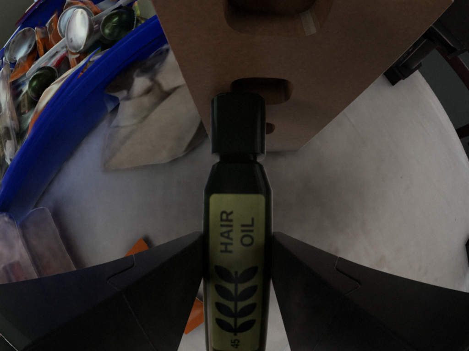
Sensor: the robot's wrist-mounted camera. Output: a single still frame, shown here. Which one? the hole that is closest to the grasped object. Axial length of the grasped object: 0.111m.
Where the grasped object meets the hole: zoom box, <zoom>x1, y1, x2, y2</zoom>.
<zoom>100, 0, 360, 260</zoom>
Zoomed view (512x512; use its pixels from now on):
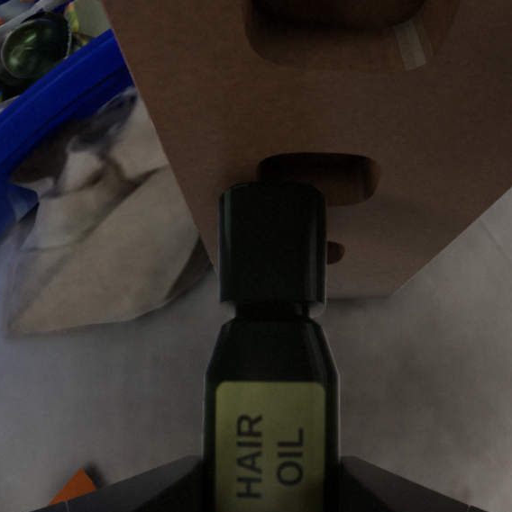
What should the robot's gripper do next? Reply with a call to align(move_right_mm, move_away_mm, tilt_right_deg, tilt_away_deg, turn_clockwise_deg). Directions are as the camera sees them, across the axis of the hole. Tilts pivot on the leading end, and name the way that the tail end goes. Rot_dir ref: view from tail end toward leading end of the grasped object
align(9.5, -5.3, 0, 0, 0)
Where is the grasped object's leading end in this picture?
(273, 200)
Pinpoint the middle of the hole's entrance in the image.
(317, 182)
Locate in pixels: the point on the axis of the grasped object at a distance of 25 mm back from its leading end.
(272, 311)
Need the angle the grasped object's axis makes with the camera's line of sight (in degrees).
62
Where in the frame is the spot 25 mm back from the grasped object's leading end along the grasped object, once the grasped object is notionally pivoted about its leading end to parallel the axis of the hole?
(273, 311)
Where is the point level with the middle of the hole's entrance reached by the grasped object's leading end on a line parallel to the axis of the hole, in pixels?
(273, 195)
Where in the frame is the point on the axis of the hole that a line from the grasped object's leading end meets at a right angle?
(317, 187)
